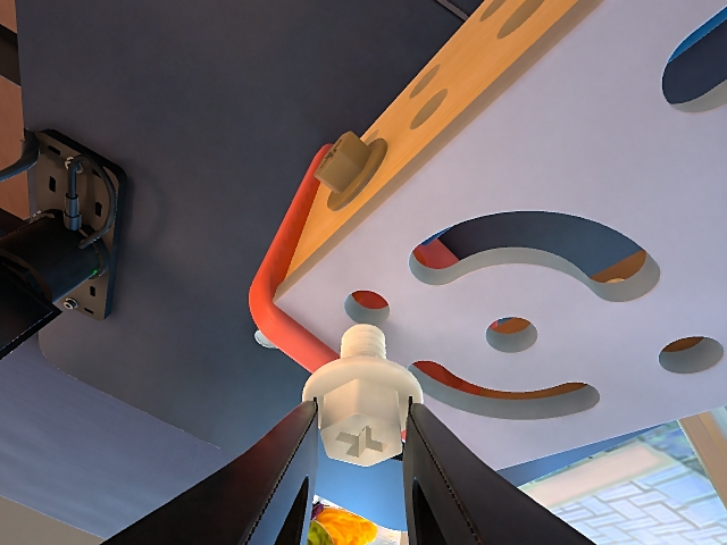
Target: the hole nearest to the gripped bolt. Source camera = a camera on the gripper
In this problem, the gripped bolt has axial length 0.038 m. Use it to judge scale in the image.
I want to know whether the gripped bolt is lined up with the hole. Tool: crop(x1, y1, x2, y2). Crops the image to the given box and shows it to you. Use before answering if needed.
crop(200, 270, 460, 530)
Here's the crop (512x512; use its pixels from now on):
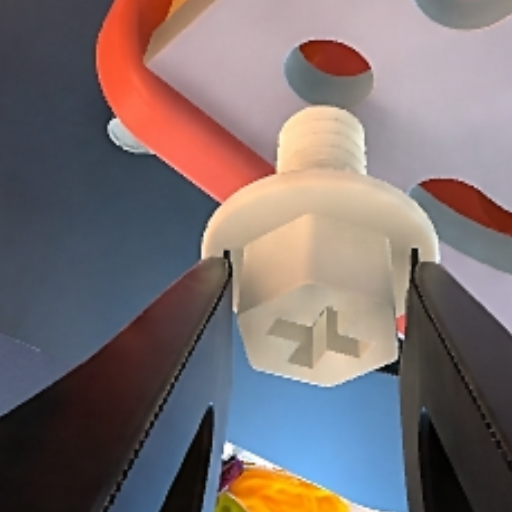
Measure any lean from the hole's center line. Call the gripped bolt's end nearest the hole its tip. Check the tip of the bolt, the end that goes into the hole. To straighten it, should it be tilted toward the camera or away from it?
Toward the camera
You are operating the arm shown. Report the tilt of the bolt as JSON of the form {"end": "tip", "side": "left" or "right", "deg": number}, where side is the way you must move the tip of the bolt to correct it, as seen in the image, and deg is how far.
{"end": "tip", "side": "right", "deg": 10.2}
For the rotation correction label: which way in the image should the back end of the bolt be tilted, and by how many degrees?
Left, 10.2°
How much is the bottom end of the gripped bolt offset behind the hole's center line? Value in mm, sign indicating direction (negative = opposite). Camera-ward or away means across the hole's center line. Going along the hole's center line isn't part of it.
+6.9
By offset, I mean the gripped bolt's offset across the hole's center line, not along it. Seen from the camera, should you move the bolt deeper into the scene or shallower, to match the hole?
Shallower
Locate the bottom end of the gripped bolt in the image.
(324, 129)
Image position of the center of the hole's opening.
(328, 76)
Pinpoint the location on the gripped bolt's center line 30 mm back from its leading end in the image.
(323, 281)
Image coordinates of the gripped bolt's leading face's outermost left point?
(286, 122)
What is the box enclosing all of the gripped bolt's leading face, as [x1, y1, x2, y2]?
[286, 100, 362, 156]
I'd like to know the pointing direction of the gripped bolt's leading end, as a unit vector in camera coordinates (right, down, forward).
[0.01, -0.54, 0.84]
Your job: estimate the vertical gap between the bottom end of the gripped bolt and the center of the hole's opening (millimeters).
5.5 mm
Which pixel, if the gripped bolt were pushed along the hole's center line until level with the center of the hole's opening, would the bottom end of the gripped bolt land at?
(330, 107)
